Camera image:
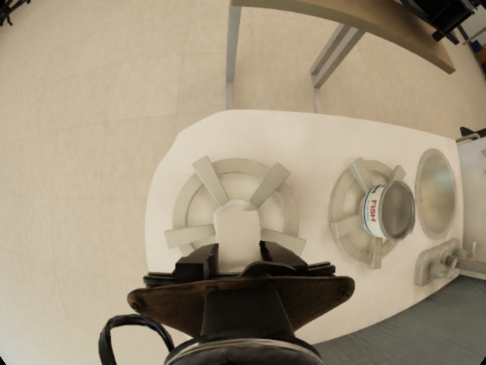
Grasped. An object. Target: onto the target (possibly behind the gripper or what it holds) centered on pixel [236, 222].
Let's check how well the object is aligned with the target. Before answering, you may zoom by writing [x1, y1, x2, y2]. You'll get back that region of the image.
[180, 170, 300, 290]
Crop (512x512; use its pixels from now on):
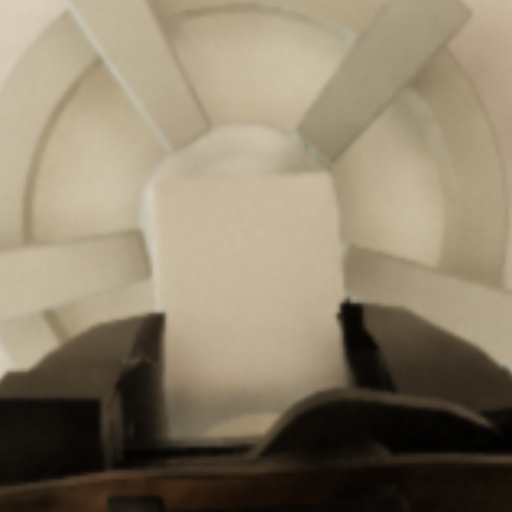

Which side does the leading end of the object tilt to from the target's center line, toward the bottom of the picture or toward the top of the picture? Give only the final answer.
Up

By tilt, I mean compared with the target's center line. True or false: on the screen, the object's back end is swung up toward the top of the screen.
False

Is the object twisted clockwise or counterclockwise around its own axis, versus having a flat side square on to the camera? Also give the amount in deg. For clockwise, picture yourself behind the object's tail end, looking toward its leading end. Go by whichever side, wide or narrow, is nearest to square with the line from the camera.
Clockwise, 2°

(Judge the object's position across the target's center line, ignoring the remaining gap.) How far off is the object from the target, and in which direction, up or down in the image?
4.3 mm down

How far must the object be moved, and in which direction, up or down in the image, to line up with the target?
4.3 mm up
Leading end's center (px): (243, 254)
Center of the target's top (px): (243, 224)
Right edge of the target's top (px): (317, 224)
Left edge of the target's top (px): (167, 224)
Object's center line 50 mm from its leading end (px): (257, 416)
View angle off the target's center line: 6°
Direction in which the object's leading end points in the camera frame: [-0.07, -0.31, 0.95]

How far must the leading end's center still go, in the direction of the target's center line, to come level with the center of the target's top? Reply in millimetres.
Can't tell exactly from nearly end-on: roughly 13 to 35 mm. A side view would help.
